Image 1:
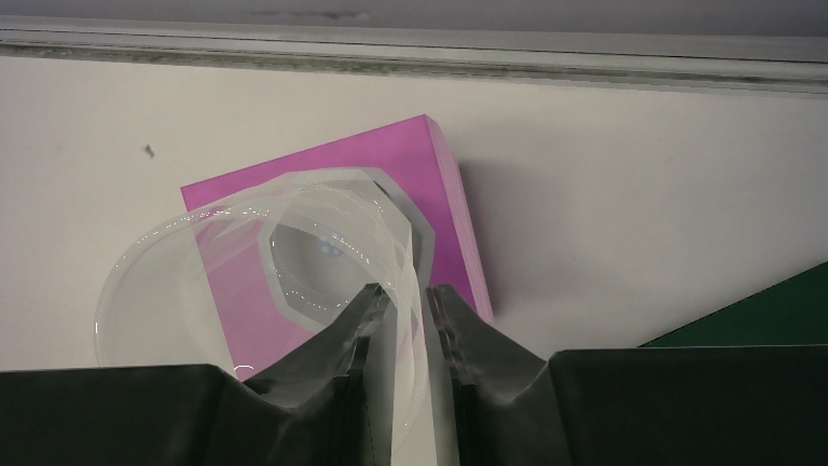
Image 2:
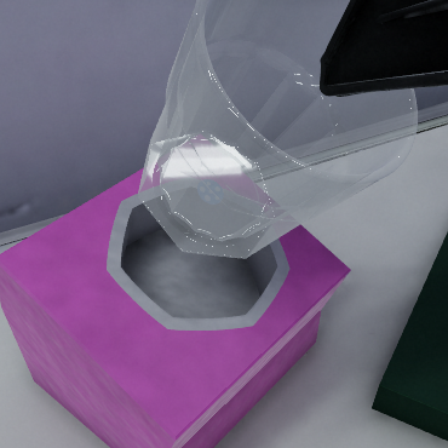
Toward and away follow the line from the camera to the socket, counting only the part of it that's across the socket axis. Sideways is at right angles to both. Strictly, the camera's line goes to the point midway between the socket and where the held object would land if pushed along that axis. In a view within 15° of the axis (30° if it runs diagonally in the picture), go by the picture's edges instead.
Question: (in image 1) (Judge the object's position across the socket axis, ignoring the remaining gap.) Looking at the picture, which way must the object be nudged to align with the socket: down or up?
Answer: Down
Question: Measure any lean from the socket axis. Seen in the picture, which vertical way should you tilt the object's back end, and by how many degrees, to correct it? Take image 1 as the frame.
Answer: Up, 14°
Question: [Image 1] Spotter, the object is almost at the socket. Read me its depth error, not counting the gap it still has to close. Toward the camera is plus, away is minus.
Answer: +8.5 mm
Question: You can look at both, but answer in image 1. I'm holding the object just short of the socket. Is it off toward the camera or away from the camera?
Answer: It's off toward the camera.
